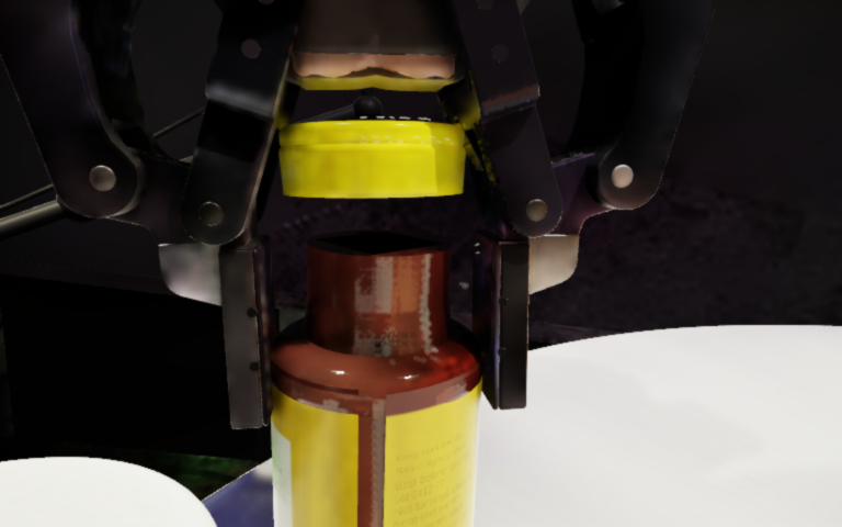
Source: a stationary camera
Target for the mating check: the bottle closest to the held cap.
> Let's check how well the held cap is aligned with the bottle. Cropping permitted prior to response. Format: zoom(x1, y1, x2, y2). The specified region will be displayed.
zoom(210, 50, 460, 300)
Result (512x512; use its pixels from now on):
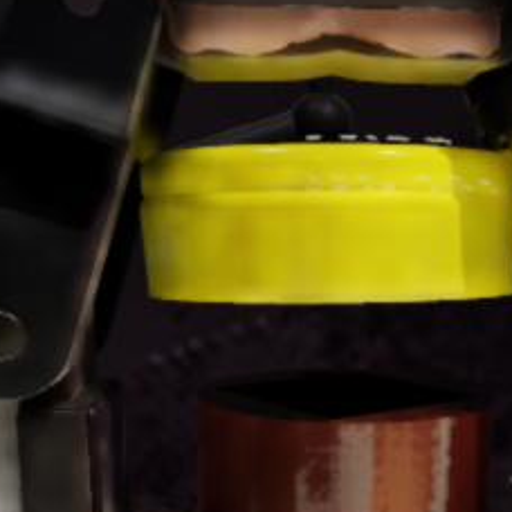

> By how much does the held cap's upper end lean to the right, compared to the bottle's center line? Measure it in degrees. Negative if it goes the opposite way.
-2

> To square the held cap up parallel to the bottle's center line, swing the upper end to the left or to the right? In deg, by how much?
right, 2°

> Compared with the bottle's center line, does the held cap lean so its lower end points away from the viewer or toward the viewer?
toward

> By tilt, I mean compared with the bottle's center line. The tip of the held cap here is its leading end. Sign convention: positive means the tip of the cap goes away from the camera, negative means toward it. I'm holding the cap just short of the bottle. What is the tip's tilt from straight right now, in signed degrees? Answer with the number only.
-2

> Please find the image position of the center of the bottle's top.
[346, 392]

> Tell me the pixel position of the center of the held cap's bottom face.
[335, 292]

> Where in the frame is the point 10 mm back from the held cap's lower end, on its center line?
[333, 197]

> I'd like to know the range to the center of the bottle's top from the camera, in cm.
12.1 cm

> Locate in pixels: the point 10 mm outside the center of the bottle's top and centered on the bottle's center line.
[348, 301]

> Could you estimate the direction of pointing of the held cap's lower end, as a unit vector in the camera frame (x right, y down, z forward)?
[0.01, 0.98, 0.18]

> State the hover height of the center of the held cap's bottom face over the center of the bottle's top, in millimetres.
11 mm

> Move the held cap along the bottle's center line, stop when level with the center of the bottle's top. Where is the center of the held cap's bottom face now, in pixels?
[334, 390]

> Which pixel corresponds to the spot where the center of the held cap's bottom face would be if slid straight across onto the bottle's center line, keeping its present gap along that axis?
[348, 293]

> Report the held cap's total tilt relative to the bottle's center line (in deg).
3°
